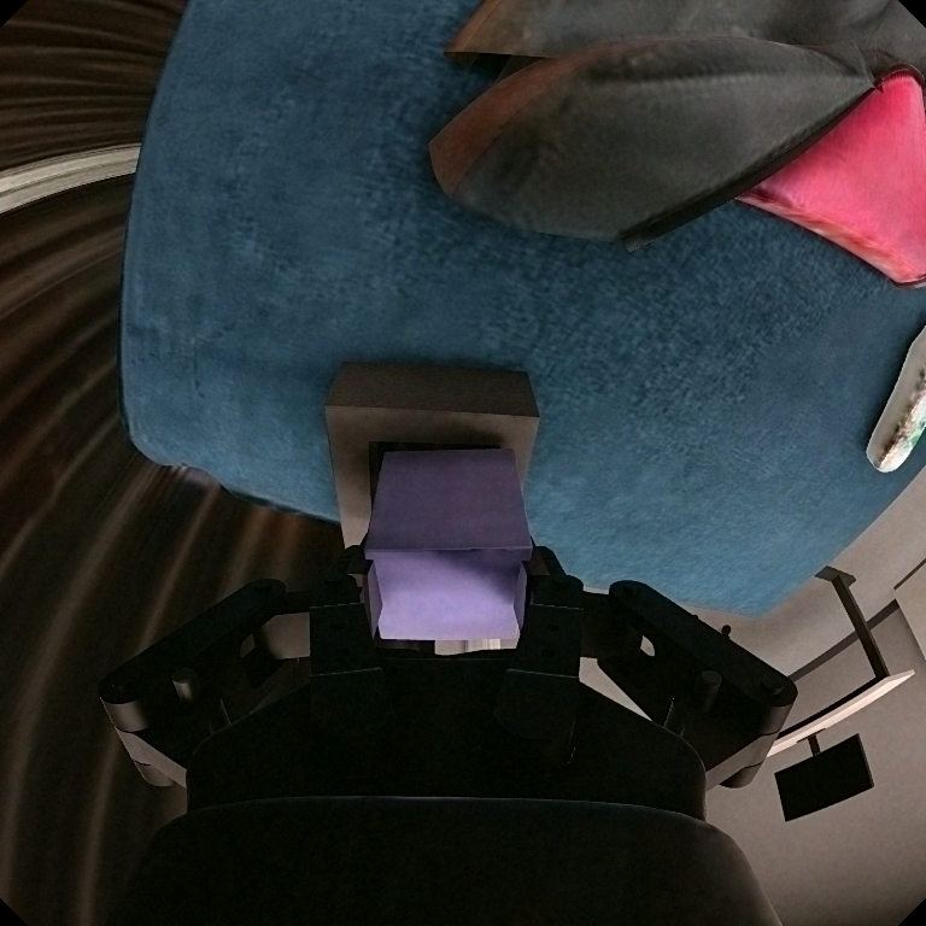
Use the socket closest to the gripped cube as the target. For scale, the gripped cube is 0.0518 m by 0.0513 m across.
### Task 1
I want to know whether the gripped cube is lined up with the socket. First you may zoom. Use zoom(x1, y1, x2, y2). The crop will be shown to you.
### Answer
zoom(280, 390, 610, 720)
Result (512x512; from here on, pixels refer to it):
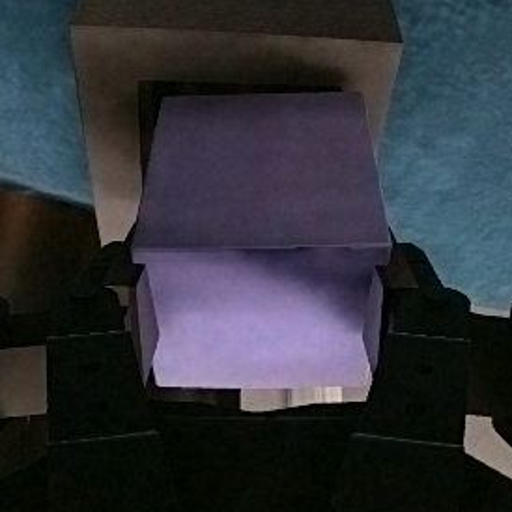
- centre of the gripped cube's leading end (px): (261, 170)
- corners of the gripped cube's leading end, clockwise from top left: (157, 91), (363, 90), (349, 235), (176, 236)
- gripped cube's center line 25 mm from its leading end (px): (260, 237)
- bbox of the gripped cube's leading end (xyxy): [157, 90, 363, 236]
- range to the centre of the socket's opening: 19.1 cm
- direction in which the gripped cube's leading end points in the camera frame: [-0.01, -0.59, 0.81]
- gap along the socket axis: 8.2 mm
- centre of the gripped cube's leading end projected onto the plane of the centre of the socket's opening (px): (261, 149)
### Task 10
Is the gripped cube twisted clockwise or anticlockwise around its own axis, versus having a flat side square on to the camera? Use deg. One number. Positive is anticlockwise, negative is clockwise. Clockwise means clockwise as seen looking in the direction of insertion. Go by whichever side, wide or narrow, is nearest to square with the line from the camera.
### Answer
1.5
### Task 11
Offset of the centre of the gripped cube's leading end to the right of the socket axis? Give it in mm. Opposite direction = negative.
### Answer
7.7
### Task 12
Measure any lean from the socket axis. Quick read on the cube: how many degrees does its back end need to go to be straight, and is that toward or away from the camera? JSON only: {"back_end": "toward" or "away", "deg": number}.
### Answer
{"back_end": "away", "deg": 4.8}
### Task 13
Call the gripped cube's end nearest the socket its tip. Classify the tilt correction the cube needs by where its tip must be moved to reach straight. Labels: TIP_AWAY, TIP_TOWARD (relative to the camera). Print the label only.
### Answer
TIP_TOWARD
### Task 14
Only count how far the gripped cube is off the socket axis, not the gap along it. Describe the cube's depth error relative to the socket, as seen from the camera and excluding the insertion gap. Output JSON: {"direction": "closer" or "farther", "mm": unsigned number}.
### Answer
{"direction": "closer", "mm": 3.7}
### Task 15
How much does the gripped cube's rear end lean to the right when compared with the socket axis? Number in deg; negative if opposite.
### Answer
-0.5
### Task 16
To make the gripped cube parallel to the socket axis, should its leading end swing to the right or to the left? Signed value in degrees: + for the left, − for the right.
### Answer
0.5
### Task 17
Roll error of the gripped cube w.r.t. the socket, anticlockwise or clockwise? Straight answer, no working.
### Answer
anticlockwise
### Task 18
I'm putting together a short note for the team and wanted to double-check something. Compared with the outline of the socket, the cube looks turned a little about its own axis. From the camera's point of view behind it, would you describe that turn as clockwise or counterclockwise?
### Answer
Counterclockwise
